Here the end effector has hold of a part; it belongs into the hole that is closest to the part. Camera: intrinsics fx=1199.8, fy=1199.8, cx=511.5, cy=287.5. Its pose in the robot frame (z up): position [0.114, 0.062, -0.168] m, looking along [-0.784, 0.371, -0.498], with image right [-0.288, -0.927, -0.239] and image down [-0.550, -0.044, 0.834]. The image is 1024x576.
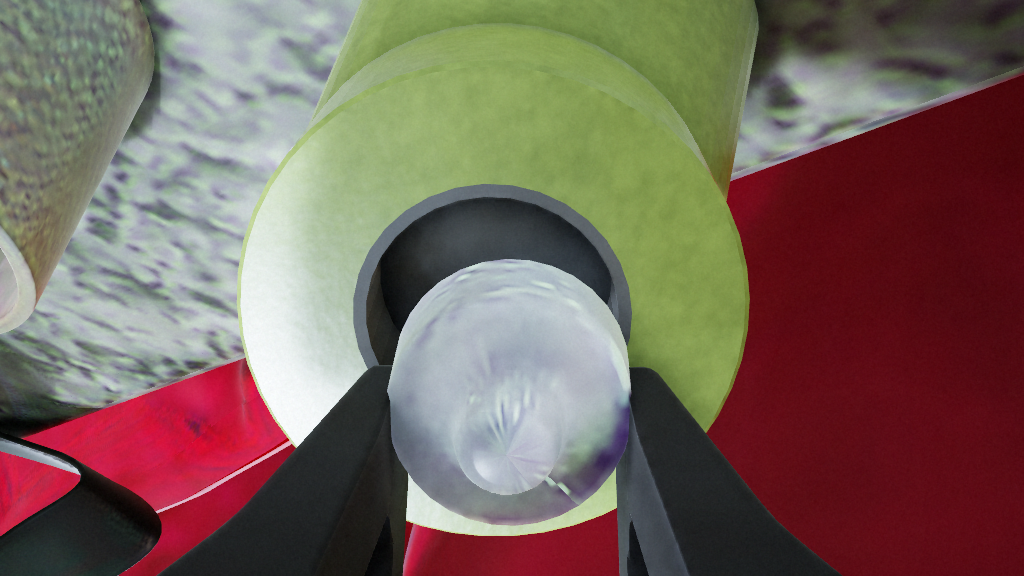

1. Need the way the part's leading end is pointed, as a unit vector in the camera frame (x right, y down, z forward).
[0.02, -0.28, 0.96]
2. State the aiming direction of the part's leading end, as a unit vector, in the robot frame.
[-0.61, 0.35, -0.72]
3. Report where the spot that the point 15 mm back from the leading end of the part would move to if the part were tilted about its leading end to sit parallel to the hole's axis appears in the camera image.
(508, 439)
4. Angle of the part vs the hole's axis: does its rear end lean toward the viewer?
yes
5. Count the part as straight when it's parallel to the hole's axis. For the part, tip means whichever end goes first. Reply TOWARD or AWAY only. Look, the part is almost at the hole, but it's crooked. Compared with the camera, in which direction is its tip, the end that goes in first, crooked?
AWAY
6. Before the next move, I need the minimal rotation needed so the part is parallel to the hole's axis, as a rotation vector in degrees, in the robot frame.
[-1, -4, -1]
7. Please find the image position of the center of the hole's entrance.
(492, 318)
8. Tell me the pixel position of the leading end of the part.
(512, 367)
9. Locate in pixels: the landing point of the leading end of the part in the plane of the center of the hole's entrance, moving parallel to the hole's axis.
(514, 319)
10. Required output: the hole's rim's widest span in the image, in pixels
253
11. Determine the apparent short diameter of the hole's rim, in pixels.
232
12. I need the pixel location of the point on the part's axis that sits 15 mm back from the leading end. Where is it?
(508, 426)
